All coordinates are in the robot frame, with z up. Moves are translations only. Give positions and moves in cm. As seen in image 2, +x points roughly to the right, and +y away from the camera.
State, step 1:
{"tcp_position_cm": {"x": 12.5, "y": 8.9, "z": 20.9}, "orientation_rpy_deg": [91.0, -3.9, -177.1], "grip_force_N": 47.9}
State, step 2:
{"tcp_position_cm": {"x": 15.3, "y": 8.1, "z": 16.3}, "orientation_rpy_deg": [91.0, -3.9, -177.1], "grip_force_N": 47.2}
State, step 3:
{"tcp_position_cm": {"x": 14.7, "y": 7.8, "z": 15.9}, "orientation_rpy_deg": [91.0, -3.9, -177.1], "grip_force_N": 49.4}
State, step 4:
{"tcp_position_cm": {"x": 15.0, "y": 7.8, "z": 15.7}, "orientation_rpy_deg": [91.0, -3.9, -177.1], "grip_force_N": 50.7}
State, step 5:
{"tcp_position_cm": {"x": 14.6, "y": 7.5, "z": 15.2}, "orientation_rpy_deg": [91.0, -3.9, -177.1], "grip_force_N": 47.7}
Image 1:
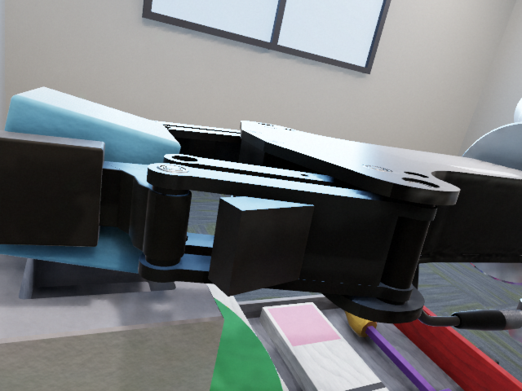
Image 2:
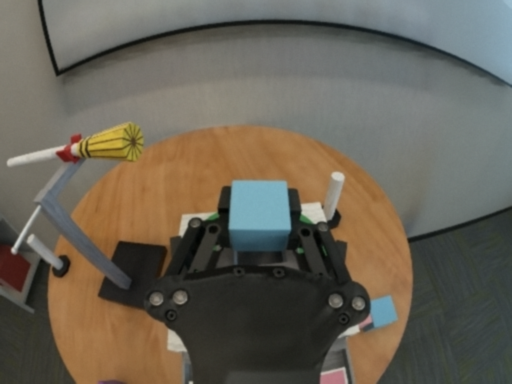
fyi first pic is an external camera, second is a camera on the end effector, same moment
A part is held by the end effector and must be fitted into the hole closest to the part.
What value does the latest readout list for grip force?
47.7 N
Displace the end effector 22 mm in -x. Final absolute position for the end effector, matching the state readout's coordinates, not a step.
{"x": 12.4, "y": 7.5, "z": 15.2}
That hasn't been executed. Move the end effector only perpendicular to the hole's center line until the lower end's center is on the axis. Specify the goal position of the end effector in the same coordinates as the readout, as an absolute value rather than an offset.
{"x": 14.6, "y": 6.9, "z": 15.2}
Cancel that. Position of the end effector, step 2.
{"x": 15.3, "y": 8.1, "z": 16.3}
